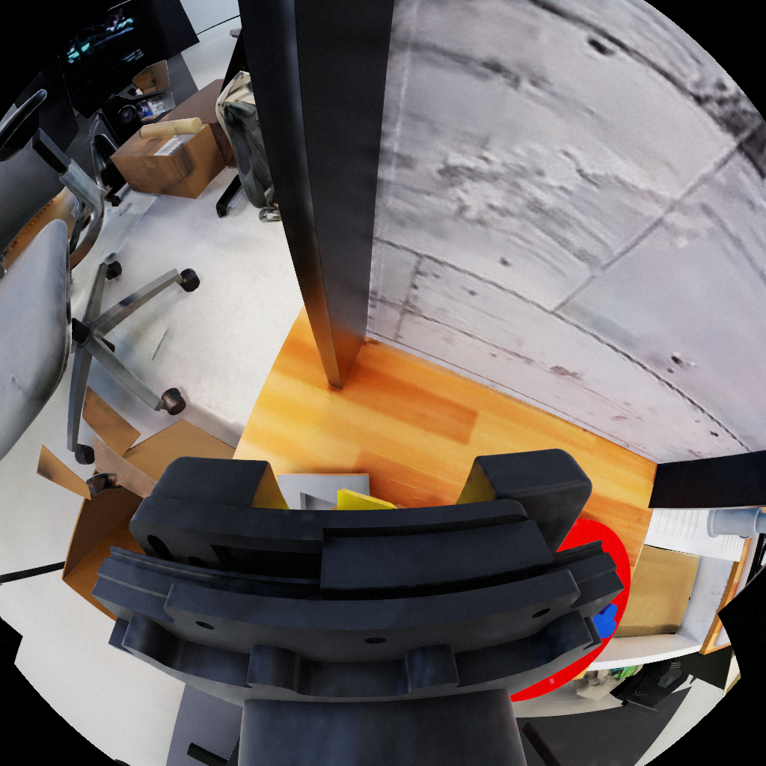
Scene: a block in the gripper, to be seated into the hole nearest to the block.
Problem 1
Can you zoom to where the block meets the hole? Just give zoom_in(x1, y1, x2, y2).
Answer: zoom_in(250, 410, 470, 630)
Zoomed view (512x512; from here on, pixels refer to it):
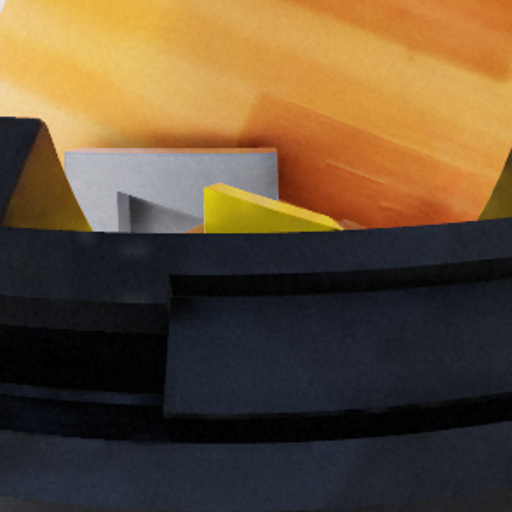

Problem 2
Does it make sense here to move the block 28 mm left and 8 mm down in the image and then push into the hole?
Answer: Not yet. Swing the block's back end 5° down in the image, pivoting on its leading end. Then make that move, and push it straight in.
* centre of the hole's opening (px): (174, 280)
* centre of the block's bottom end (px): (276, 278)
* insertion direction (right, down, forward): [-0.06, 0.23, 0.97]
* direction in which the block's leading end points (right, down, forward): [-0.05, 0.30, 0.95]

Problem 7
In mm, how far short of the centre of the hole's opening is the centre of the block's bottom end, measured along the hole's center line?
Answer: Unclear when looking along the axis: about 12 to 35 mm. A side view would settle it.
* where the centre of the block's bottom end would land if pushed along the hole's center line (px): (274, 255)
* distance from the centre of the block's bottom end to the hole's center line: 29 mm
